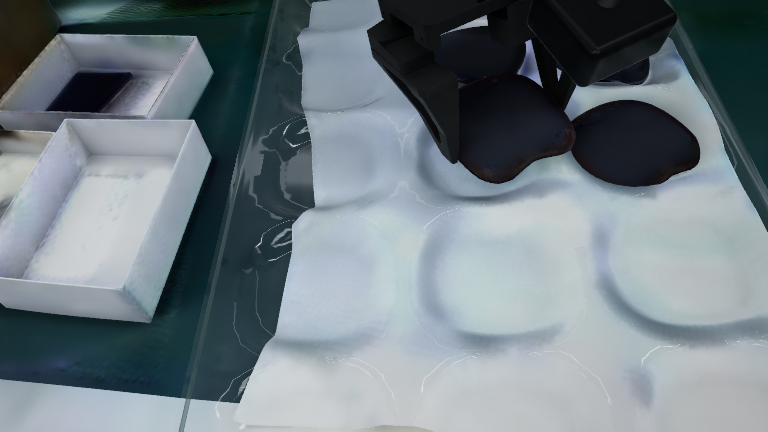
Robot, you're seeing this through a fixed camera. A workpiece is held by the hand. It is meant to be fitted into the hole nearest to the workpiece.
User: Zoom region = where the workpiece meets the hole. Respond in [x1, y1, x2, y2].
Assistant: [360, 0, 740, 380]
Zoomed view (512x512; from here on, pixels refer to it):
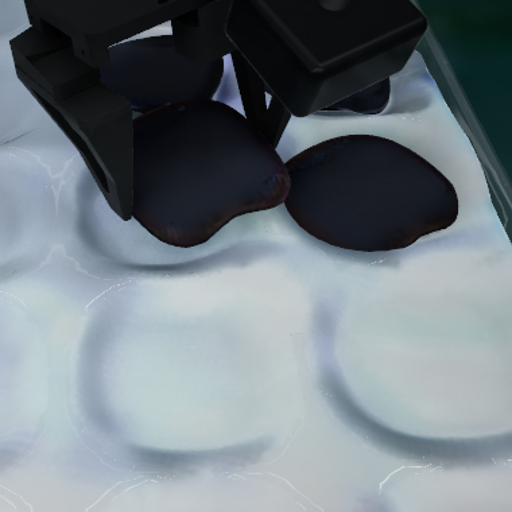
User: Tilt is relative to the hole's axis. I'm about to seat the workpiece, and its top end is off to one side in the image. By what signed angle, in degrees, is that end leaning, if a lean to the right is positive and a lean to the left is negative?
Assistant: 6°
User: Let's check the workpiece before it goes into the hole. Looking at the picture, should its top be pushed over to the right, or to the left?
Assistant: Left
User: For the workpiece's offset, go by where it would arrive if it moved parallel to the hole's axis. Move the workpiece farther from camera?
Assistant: Yes
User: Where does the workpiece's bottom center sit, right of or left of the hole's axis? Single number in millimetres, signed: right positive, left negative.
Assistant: 20
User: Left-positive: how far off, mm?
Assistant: -20 mm
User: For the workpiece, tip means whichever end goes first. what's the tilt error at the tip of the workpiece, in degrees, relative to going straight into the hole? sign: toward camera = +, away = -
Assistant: -7°
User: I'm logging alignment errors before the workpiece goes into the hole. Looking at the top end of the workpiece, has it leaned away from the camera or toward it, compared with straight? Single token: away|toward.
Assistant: toward
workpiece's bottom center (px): (194, 170)
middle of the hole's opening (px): (152, 200)
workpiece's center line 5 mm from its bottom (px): (195, 163)
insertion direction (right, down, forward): [0.13, 0.62, 0.78]
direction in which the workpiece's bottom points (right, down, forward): [0.05, 0.51, 0.86]
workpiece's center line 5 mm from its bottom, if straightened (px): (194, 162)
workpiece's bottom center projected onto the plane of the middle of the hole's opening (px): (193, 202)
